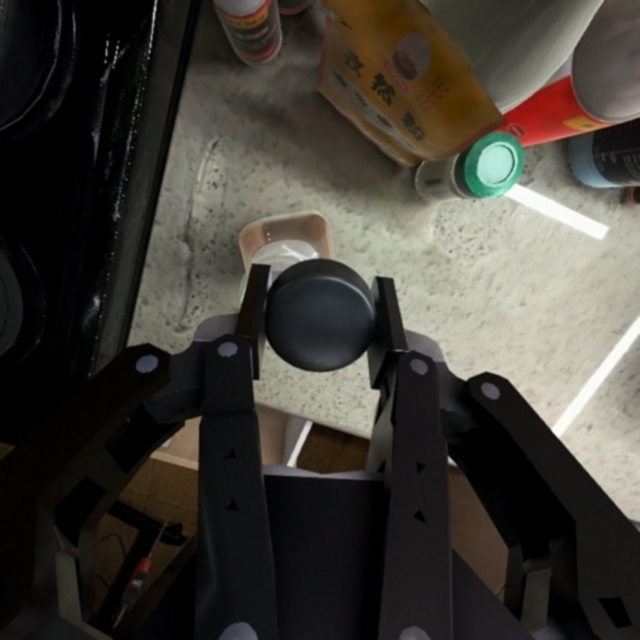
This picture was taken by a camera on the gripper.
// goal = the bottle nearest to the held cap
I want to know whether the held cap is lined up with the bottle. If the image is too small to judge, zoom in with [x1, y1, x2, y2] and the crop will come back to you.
[200, 200, 460, 460]
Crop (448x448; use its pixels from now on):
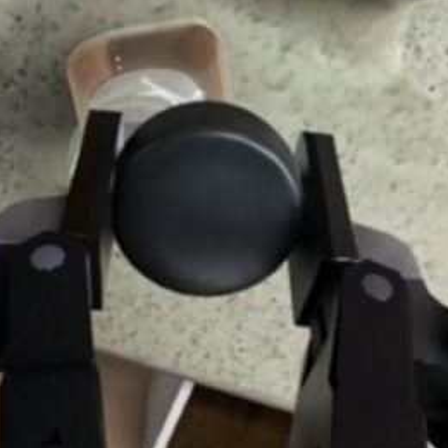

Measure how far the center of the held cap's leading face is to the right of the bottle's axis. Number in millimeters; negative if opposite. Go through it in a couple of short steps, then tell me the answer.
Leading end at (205, 187), bottle at (133, 184)
Gap along the axis ≈ 14.7 mm
Pushed straight on, it lands at (203, 168)
Its miss has a component of 67.8 px right
Scale that way ≈ 4.09 px/mm
Offset = 67.8 / 4.09 = 16.6 mm
So: +16.6

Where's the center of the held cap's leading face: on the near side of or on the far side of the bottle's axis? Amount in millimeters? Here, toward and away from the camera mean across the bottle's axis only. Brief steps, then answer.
Leading end at (205, 187), bottle at (133, 184)
Gap along the axis ≈ 14.7 mm
Pushed straight on, it lands at (203, 168)
Its miss has a component of 23.9 px to the near side
Scale that way ≈ 3.9 px/mm
Offset = 23.9 / 3.9 = 6.1 mm
So: 6.1 mm to the near side

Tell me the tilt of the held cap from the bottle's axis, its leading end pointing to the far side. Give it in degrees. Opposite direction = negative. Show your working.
If it were straight, the held cap would be seen about 18° from end-on
It's seen about 24° from end-on
Its rear end leans 24 - 18 = 6° to the far side, so its leading end points to the near side
So: -6
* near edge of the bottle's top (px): (139, 122)
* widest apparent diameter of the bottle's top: 127 px
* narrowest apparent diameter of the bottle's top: 117 px
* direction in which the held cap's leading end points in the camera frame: [-0.03, -0.43, 0.90]
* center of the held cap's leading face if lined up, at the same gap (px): (127, 204)
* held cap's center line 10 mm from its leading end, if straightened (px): (206, 202)
